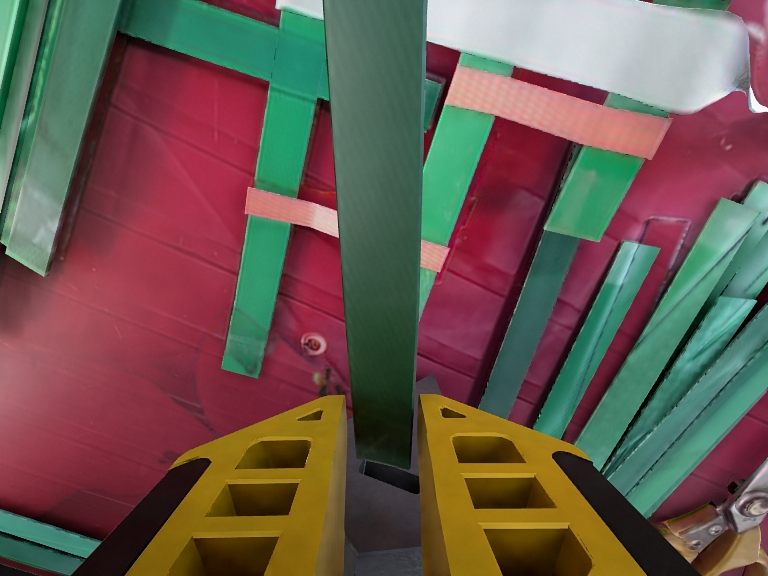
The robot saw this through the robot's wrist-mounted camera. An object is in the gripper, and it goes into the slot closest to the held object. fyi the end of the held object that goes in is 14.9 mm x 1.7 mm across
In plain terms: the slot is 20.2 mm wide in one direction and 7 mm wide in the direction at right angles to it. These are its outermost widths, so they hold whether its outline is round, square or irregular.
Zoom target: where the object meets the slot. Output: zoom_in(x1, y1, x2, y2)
zoom_in(250, 176, 650, 576)
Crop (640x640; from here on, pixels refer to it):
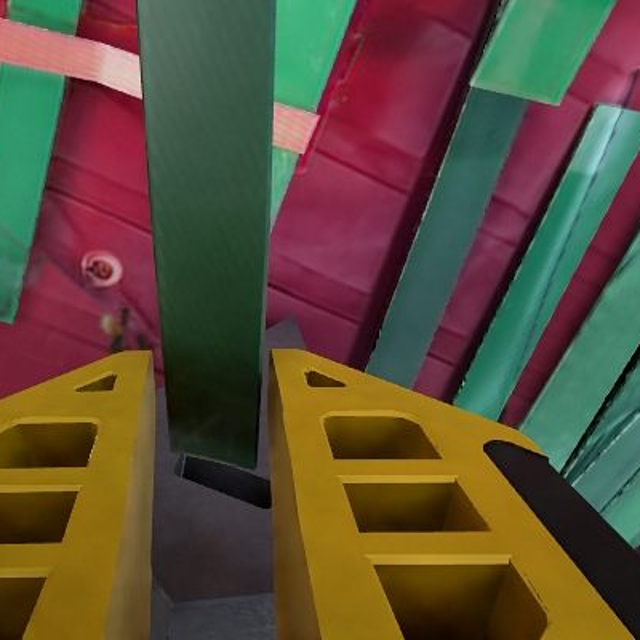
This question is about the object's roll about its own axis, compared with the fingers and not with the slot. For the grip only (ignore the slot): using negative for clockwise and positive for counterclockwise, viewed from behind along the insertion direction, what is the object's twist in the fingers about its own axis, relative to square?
-20°
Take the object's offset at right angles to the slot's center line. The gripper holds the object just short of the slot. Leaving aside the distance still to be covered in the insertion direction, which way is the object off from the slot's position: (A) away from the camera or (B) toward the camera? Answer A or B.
B
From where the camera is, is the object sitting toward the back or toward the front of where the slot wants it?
front
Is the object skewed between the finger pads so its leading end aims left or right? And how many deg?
right, 2 degrees
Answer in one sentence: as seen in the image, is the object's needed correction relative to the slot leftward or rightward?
Its needed correction is rightward.
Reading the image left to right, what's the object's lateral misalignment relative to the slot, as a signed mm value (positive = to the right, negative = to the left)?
-3 mm
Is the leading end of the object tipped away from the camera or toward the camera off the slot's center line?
away
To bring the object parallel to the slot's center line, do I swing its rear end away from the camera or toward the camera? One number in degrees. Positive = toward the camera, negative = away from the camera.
-8
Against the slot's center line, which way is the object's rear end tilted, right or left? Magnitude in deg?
left, 9 degrees
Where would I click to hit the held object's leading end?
(212, 459)
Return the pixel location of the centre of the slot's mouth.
(225, 478)
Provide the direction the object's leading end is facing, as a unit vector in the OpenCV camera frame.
[0.04, 0.87, 0.50]
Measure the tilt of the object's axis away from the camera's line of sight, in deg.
37 degrees
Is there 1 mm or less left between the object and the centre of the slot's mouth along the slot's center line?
no
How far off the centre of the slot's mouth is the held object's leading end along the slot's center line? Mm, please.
23 mm
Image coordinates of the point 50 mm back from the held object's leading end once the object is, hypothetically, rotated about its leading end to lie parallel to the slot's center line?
(268, 159)
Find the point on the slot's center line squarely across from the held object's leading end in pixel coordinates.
(244, 384)
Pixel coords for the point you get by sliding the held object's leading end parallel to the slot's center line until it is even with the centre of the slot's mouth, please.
(193, 562)
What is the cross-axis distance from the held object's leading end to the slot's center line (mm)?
19 mm
